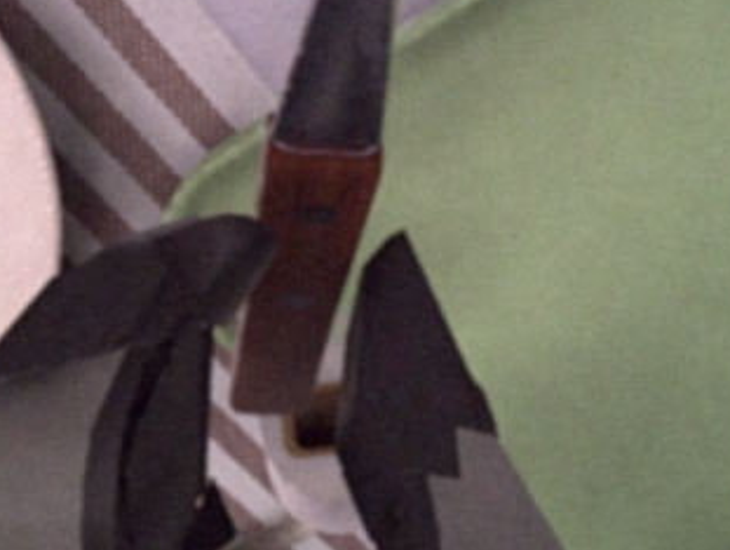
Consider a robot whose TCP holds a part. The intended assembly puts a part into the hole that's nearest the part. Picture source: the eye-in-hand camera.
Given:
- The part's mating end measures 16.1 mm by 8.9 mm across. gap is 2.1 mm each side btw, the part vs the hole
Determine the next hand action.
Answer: Tilt the part's rear end 7° left and 3° to the far side, pivoting on its leading end. Turn it 6° counterclockwise, as seen from its rear end. Shift the part 13.9 mm right and 4.3 mm to the far side. Then push it straight in.
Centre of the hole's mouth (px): (334, 417)
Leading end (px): (268, 395)
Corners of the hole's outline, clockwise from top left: (288, 393), (373, 383), (382, 441), (295, 451)
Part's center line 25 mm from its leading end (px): (276, 354)
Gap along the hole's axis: 31.9 mm
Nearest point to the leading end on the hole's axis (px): (333, 367)
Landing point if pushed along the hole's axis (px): (277, 442)
